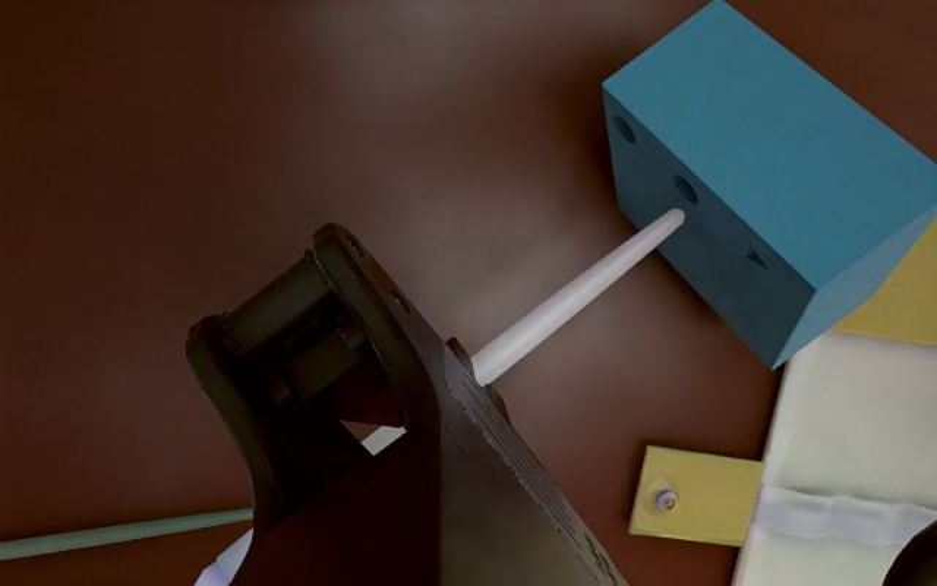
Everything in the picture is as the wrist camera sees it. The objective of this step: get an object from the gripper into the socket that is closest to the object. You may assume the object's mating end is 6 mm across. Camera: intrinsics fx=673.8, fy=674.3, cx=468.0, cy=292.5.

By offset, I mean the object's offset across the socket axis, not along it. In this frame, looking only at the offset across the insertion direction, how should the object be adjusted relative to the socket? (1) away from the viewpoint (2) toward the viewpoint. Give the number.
2
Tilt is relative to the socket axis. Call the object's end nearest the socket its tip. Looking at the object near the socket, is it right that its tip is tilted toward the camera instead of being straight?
No
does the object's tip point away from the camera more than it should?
yes
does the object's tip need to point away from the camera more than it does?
no
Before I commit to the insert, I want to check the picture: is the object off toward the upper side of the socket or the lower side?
It's off toward the lower side in the picture.
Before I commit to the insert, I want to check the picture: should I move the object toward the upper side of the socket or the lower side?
Move it toward the upper side in the picture.
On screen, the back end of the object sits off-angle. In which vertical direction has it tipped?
Down
